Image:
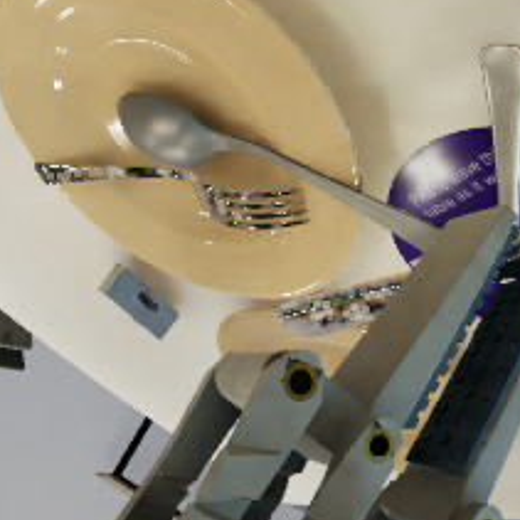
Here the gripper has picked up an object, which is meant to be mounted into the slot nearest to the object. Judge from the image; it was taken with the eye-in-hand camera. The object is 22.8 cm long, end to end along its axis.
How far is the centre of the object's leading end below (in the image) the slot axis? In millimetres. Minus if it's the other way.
-11.6

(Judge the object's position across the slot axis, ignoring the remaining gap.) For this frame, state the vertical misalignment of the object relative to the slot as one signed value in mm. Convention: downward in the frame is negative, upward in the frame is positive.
+11.6 mm

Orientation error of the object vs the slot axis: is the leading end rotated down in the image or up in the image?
down

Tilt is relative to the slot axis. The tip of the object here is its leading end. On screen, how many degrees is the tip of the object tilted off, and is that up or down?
16°, down

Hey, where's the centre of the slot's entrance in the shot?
(148, 302)

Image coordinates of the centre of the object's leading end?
(288, 325)

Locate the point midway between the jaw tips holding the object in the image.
(506, 263)

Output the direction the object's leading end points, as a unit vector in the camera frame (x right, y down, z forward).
[-0.61, 0.16, 0.77]

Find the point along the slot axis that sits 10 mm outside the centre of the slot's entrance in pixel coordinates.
(151, 303)

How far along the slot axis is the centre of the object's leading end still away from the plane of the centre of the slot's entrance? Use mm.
Can't tell exactly when looking along the axis: probably 193 to 238 mm. A look from the side would settle it.

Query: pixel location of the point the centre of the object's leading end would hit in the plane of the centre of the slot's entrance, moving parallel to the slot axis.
(147, 287)

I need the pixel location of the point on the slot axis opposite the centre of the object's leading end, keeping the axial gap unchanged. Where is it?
(290, 354)
